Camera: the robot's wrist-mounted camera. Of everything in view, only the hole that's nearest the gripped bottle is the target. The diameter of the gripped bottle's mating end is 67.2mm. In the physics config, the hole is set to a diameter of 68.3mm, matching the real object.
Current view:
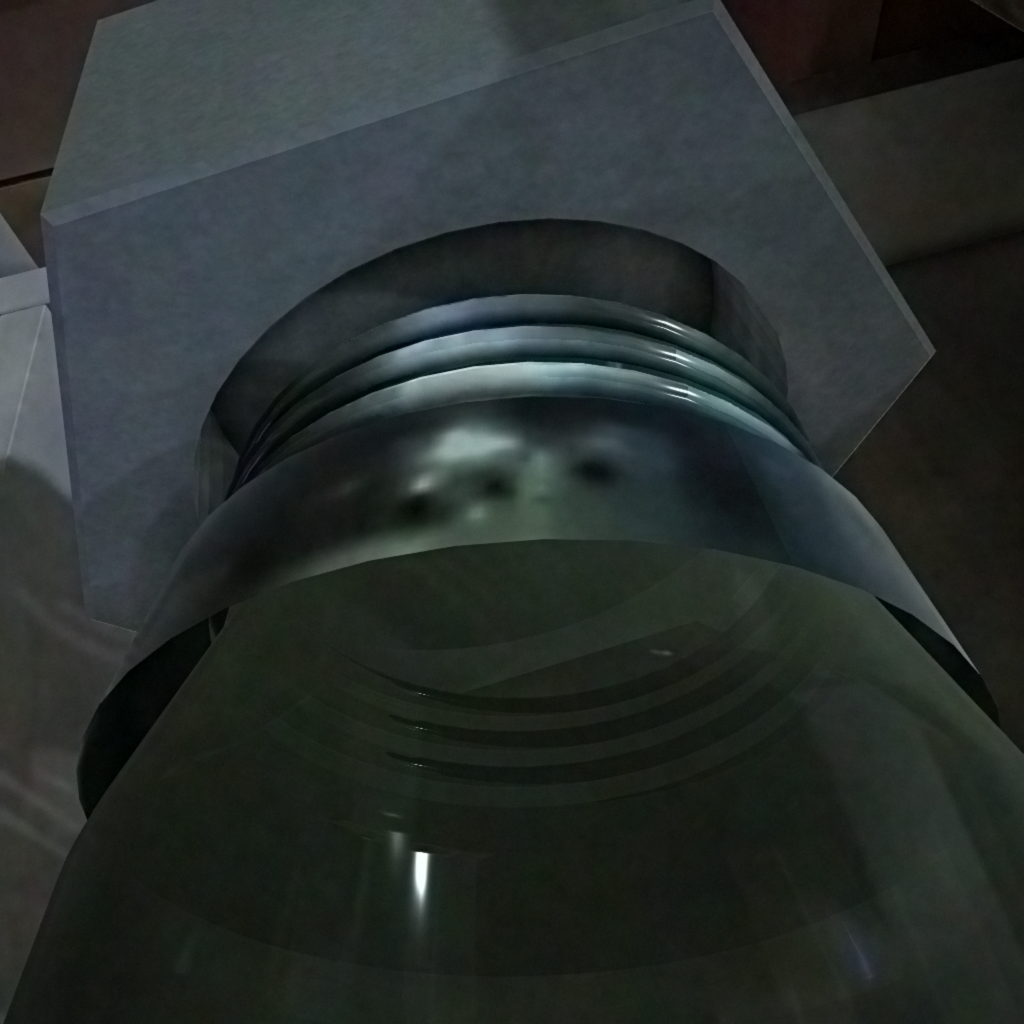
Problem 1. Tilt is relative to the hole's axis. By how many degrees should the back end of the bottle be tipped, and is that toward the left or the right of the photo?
10°, toward the right.
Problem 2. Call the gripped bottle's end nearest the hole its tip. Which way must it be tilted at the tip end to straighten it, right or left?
left
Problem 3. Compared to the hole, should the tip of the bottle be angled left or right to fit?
Left.
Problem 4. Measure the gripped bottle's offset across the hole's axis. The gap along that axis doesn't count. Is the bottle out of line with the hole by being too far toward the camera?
Yes
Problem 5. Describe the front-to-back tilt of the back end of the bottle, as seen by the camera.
Leaning toward the camera
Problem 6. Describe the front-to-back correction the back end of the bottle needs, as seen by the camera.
Leaning away from the camera
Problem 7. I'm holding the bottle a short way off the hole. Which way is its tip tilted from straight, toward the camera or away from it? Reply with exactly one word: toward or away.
away
